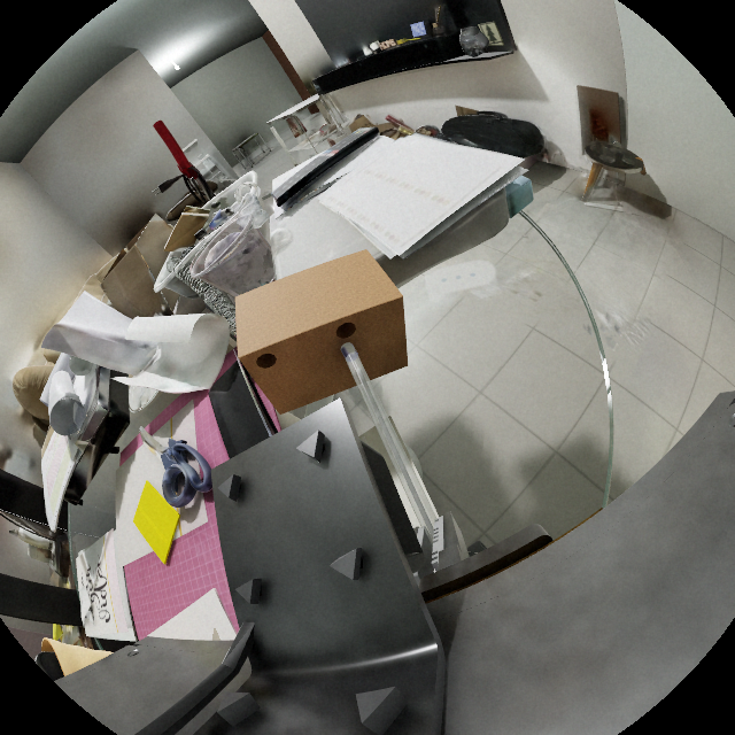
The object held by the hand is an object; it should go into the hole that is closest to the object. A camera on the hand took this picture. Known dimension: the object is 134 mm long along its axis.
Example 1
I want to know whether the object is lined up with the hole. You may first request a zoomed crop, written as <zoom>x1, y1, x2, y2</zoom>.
<zoom>270, 290, 390, 410</zoom>
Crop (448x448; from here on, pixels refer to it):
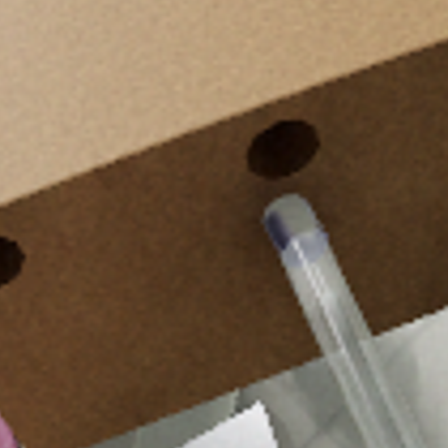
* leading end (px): [284, 212]
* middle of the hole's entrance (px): [282, 149]
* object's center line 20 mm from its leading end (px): [325, 301]
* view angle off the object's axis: 47°
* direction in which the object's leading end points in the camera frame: [-0.35, -0.71, 0.61]
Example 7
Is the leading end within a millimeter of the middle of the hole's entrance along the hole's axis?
no
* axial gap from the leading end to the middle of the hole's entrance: 4 mm
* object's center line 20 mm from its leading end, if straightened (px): [324, 302]
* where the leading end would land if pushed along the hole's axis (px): [278, 197]
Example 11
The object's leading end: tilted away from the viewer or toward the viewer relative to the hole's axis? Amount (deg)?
0°
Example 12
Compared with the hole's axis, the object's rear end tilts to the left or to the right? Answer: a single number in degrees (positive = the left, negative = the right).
-1
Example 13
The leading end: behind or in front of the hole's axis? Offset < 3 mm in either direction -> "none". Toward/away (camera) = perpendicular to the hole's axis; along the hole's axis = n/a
behind
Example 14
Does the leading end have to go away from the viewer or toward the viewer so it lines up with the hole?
toward
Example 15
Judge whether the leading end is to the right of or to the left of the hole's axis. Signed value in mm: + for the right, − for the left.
-4
